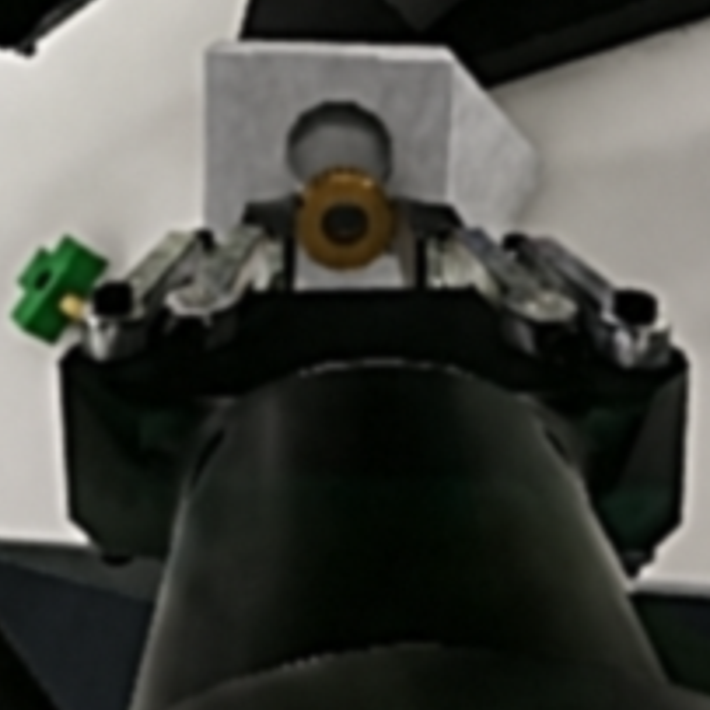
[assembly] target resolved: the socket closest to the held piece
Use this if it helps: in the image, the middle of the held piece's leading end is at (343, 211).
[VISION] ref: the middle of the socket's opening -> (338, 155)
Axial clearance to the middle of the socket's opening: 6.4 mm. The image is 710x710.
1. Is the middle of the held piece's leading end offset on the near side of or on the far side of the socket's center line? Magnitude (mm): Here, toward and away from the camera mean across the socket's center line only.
15.3 mm to the far side

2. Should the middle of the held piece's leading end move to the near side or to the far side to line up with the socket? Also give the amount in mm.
15.3 mm to the near side
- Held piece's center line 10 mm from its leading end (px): (344, 222)
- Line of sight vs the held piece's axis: 19°
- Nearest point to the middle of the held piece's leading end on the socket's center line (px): (337, 160)
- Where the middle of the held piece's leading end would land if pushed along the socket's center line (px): (343, 204)
